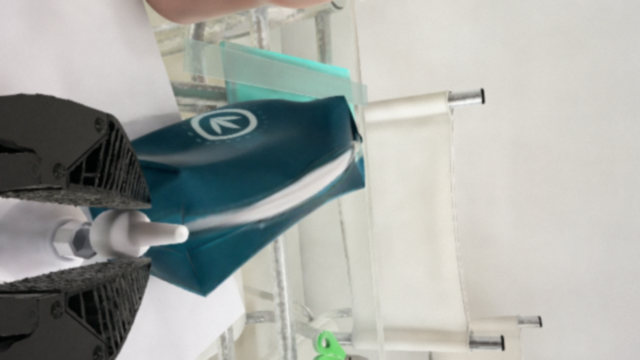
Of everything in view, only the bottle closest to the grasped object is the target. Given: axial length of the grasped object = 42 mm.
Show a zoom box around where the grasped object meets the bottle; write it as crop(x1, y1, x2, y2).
crop(20, 140, 220, 340)
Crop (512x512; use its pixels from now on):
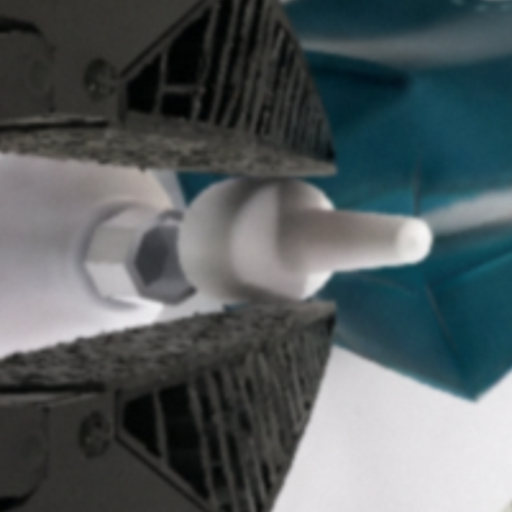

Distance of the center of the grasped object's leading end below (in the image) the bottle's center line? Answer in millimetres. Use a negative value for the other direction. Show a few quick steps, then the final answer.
Leading end at (234, 241), bottle at (172, 257)
Gap along the axis ≈ 5.3 mm
Pushed straight on, it lands at (214, 240)
Its miss has a component of 18.3 px up in the image
Scale that way ≈ 6.56 px/mm
Offset = 18.3 / 6.56 = 2.8 mm
Answer: -2.8

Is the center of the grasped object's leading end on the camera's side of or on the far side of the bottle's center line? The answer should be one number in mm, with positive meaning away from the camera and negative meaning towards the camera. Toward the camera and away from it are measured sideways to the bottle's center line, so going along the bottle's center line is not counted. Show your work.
Leading end at (234, 241), bottle at (172, 257)
Gap along the axis ≈ 5.3 mm
Pushed straight on, it lands at (214, 240)
Its miss has a component of 41.0 px away from the camera
Scale that way ≈ 6.12 px/mm
Offset = 41.0 / 6.12 = 6.7 mm
Answer: 6.7
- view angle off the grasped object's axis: 32°
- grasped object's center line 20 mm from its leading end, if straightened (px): (315, 243)
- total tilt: 1°
